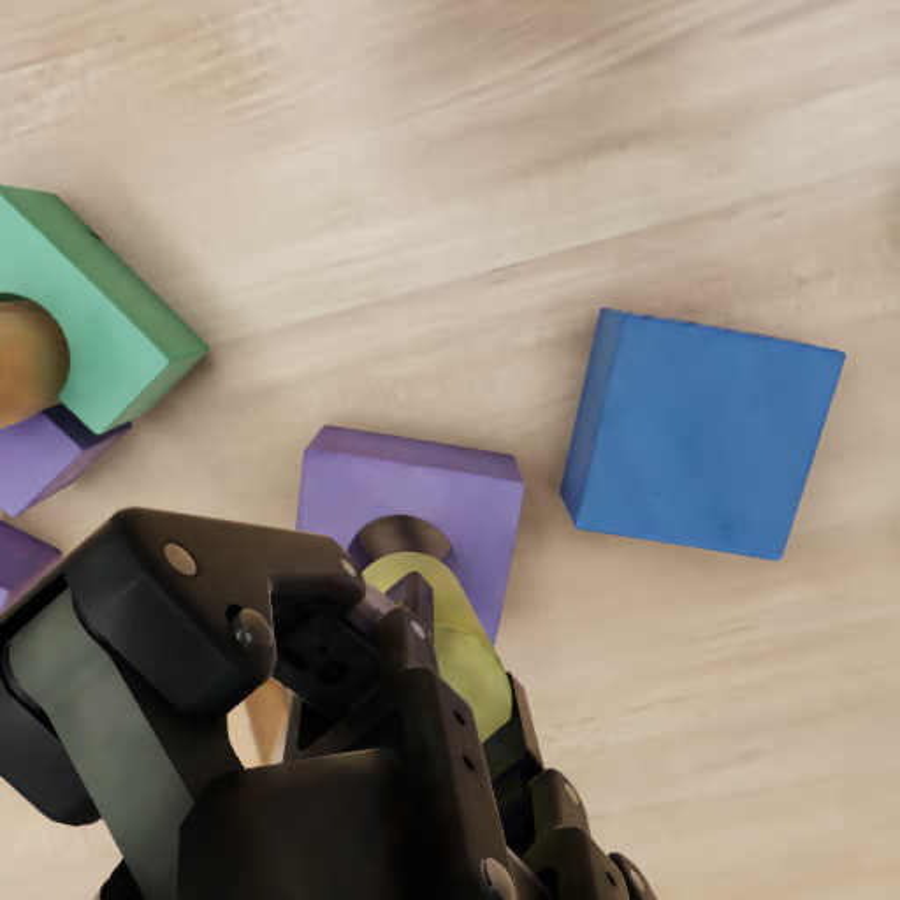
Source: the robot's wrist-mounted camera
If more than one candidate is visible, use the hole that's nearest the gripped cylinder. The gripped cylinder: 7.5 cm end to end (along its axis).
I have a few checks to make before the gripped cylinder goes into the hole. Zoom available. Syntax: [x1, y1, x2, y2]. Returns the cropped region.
[290, 430, 570, 710]
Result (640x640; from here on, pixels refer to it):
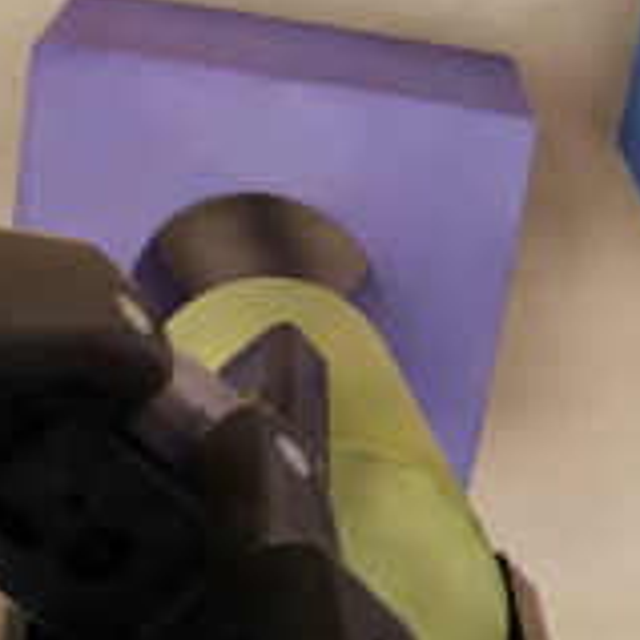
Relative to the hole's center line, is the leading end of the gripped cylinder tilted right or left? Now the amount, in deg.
6° left
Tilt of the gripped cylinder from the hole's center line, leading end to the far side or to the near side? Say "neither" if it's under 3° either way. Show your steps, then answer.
Leading end at [266, 408]
10 mm back along its center line: [271, 429]
If it were straight, that would be at [261, 443]
The difference has a component of 14.2 px to the near side
At about 6.6 px/mm, that's 14.2 / 6.6 = 2.2 mm
Its back end leans asin(2.2 / 10) = 13° that way, so its leading end points to the far side
Final answer: Far side
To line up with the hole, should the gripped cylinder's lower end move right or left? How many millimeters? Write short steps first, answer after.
Leading end at [266, 408], hole at [253, 311]
Gap along the axis ≈ 19.8 mm
Pushed straight in, it lands at [274, 346]
Its miss has a component of 25.9 px right
Scale that way ≈ 6.5 px/mm
Offset = 25.9 / 6.5 = 4.0 mm
Final answer: 4.0 mm left
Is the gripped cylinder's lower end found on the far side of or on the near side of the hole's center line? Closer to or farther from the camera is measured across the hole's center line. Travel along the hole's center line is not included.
Far side
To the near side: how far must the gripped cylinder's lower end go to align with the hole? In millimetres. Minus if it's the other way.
5.3
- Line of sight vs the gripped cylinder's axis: 17°
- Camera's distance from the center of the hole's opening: 24.9 cm
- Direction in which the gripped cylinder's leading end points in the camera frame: [-0.13, -0.07, 0.99]
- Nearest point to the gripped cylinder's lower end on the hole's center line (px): [243, 371]
